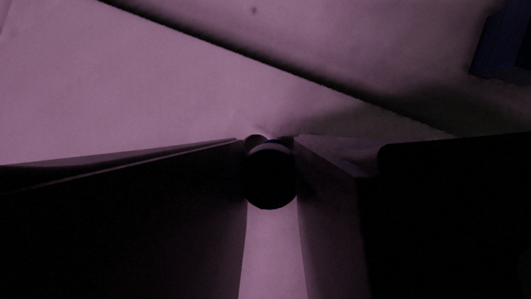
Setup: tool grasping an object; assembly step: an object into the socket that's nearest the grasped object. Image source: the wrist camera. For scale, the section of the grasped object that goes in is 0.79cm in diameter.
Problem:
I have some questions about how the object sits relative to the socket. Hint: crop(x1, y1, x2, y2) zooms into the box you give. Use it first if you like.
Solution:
crop(200, 100, 320, 220)
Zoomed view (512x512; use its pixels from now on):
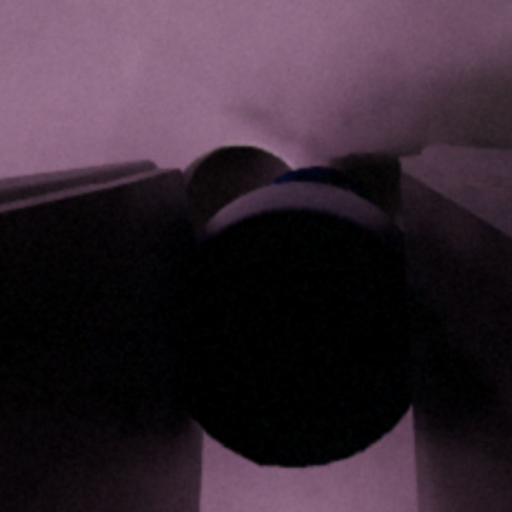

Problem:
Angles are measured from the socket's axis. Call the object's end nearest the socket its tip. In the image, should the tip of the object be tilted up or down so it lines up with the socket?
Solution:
down

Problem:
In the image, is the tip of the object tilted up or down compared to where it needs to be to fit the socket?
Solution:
up

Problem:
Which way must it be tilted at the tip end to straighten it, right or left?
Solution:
left

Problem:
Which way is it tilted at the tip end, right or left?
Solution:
right

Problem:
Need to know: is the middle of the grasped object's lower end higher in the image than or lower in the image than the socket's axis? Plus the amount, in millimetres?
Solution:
0.7 mm lower

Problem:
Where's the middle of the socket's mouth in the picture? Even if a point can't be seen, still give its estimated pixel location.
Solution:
(240, 214)

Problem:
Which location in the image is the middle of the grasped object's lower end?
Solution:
(315, 228)

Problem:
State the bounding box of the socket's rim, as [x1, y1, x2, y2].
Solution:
[171, 145, 309, 283]

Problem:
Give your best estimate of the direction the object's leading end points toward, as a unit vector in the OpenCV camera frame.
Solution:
[0.05, -0.17, 0.98]

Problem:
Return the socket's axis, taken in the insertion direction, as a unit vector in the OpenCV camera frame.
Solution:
[0.01, -0.06, 1.00]

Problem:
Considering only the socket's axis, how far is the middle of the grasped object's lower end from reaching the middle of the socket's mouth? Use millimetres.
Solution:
Can't tell exactly from nearly end-on: probably 0 to 8 mm. A side view would settle it.

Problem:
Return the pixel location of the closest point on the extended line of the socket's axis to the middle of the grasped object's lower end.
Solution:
(238, 218)
